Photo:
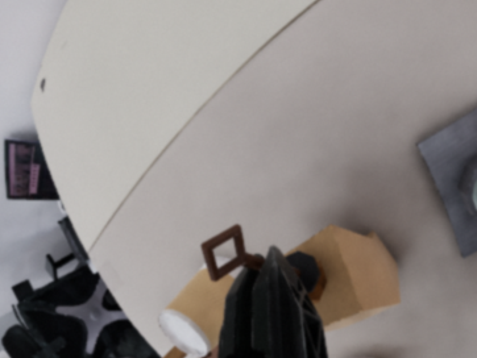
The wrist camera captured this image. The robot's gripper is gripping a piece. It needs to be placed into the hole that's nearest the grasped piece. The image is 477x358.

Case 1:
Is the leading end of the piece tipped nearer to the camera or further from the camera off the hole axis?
further

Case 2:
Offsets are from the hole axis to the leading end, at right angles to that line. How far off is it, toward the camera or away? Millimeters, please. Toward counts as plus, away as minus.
+3 mm

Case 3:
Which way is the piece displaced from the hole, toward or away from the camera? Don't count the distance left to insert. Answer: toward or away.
toward

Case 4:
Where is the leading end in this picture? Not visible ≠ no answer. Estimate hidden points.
[298, 274]

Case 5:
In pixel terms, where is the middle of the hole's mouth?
[303, 281]

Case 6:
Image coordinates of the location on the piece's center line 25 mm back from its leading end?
[274, 268]

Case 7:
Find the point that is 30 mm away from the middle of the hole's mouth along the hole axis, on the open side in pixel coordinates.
[263, 278]

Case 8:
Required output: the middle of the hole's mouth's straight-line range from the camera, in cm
14.8 cm

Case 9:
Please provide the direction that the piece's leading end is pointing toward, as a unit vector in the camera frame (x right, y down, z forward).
[0.54, 0.45, 0.71]

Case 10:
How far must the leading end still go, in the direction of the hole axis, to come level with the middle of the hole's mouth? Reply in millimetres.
8 mm

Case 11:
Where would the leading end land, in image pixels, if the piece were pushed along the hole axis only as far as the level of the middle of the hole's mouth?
[307, 275]

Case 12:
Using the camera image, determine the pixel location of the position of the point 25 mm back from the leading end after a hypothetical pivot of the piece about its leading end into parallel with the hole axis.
[264, 270]

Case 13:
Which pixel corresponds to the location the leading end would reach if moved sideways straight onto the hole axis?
[294, 281]

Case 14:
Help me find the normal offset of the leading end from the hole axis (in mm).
5
